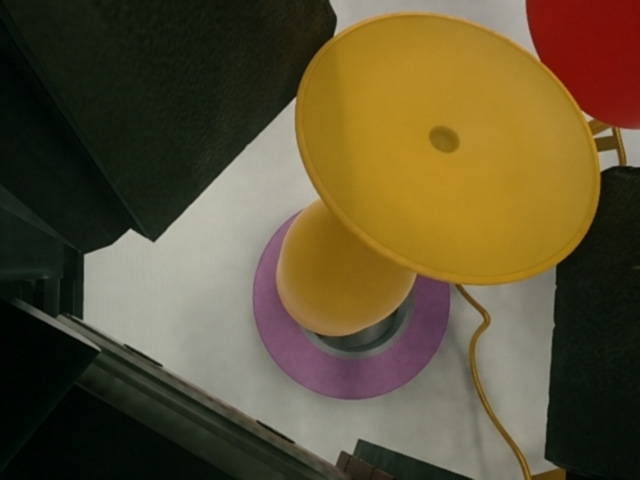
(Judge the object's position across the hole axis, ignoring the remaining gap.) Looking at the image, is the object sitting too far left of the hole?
Yes
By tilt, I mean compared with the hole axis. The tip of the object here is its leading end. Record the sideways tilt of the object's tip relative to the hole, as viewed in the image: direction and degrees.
Left, 2°
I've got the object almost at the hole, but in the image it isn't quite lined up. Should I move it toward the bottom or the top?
bottom
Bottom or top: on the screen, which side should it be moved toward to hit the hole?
bottom
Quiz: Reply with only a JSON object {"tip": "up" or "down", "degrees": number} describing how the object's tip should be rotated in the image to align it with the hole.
{"tip": "up", "degrees": 11}
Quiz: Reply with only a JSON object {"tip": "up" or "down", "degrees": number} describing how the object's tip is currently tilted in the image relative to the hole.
{"tip": "down", "degrees": 11}
